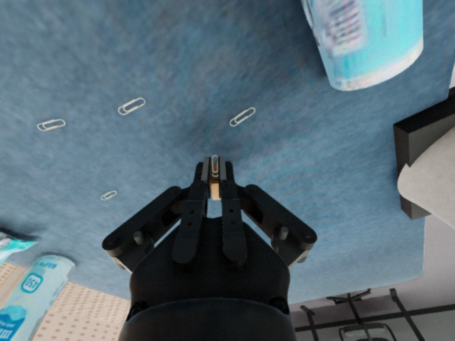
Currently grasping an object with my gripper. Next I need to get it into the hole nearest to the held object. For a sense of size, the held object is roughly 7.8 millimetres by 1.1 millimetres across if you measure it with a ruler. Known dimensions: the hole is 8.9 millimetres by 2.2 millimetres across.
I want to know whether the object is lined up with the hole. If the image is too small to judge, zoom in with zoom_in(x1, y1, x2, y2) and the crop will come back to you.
zoom_in(160, 130, 260, 230)
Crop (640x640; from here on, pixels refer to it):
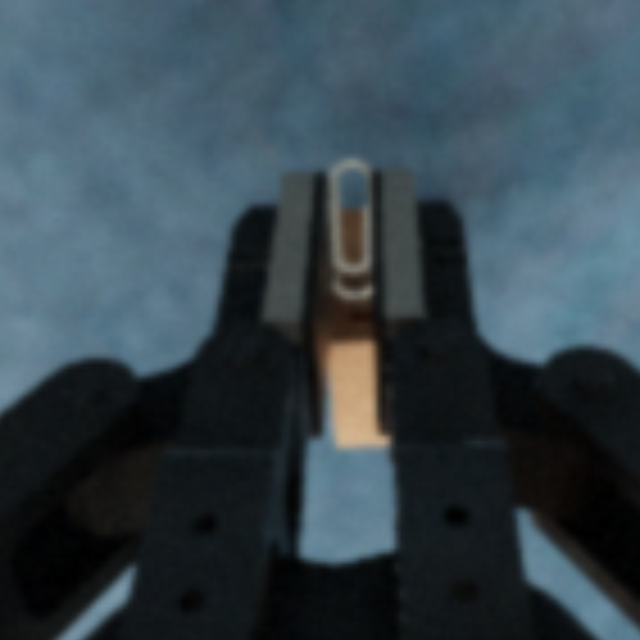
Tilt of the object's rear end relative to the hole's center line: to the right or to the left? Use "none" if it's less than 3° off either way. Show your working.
Leading end at (356, 298)
20 mm back along its center line: (350, 205)
If it were straight, that would be at (349, 203)
The difference has a component of 1.5 px to the right
At about 6.38 px/mm, that's 1.5 / 6.38 = 0.2 mm
Its rear end leans asin(0.2 / 20) = 1° that way, so its leading end points to the left
Answer: none
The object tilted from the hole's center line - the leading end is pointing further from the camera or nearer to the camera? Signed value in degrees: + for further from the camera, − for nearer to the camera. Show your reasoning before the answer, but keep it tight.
If it were straight, the object would be seen about 49° from end-on
It's seen about 47° from end-on
Its rear end leans 49 - 47 = 2° nearer to the camera, so its leading end points further from the camera
Answer: +2
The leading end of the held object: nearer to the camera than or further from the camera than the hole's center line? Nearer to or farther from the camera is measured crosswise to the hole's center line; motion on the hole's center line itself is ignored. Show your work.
Leading end at (356, 298), hole at (375, 316)
Gap along the axis ≈ 0.2 mm
Pushed straight in, it lands at (356, 298)
Its miss has a component of 18.4 px further from the camera
Scale that way ≈ 4.01 px/mm
Offset = 18.4 / 4.01 = 4.6 mm
Answer: further
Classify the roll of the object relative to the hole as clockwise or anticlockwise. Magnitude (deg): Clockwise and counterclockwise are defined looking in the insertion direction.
Unclear from this view: somewhere between 18° clockwise and 16° anticlockwise. A closer look or another angle would help.
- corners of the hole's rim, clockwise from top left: (348, 312), (401, 310), (401, 319), (348, 321)
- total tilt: 2°
